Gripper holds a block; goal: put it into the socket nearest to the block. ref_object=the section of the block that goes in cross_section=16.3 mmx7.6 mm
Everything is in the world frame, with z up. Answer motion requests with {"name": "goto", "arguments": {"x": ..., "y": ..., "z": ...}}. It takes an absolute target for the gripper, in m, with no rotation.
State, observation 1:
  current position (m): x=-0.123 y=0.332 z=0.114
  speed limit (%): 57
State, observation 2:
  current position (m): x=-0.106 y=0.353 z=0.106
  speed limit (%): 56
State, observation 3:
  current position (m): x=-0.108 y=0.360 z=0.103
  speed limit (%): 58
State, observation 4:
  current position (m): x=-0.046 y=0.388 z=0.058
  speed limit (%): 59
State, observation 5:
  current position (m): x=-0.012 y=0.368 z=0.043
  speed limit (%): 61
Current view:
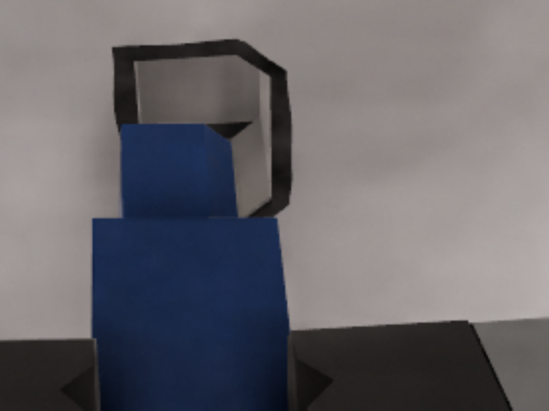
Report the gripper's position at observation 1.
x=-0.123 y=0.332 z=0.114
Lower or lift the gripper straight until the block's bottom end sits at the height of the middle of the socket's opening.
{"name": "goto", "arguments": {"x": -0.012, "y": 0.368, "z": 0.038}}
